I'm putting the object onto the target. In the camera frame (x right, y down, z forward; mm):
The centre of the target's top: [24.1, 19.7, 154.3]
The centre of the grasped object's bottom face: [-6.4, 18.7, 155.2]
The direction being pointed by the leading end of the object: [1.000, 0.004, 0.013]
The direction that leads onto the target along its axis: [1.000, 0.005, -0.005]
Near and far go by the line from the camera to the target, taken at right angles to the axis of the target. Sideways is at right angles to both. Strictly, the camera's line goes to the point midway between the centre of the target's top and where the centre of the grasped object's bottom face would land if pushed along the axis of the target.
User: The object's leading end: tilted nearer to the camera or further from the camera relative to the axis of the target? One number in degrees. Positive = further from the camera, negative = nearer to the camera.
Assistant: 1
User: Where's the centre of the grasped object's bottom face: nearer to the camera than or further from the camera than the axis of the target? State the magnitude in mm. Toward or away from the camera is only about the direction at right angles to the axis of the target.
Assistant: 1 mm further
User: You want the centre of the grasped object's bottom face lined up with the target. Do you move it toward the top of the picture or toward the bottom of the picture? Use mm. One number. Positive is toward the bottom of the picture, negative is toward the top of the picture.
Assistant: 1
